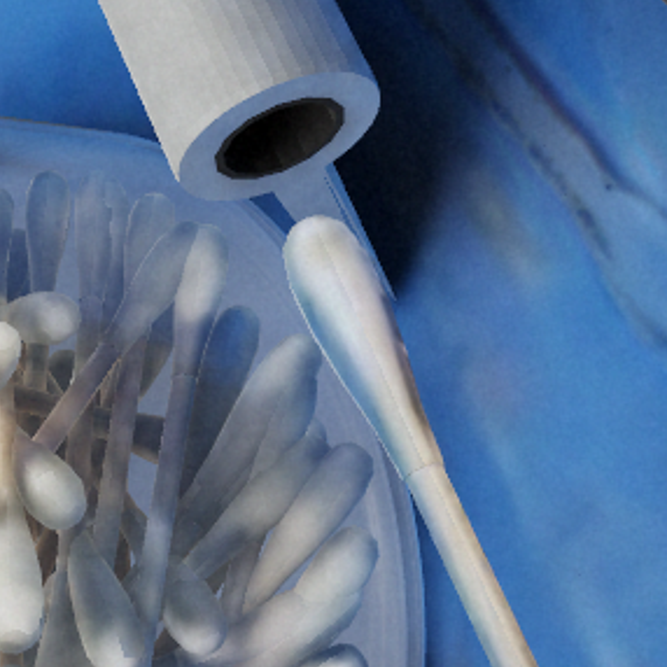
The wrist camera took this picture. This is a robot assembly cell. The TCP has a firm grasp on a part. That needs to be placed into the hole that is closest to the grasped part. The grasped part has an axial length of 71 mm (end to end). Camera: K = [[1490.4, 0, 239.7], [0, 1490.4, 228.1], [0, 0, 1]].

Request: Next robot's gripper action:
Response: Move the part 4.6 mm further from the camera. Then push it straight in.
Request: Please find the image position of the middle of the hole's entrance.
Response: (280, 139)
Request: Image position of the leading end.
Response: (306, 222)
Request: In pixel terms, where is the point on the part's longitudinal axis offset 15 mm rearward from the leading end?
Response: (423, 472)
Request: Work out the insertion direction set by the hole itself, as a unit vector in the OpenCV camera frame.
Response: [-0.37, -0.83, 0.40]
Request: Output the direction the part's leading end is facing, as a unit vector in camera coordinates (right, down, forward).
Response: [-0.37, -0.83, 0.41]
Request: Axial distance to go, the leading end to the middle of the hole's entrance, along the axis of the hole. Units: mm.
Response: 7.5 mm
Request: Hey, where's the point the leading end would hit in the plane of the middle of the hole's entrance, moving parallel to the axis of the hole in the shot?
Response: (254, 111)
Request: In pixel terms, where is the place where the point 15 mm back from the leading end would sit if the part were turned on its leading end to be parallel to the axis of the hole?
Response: (424, 472)
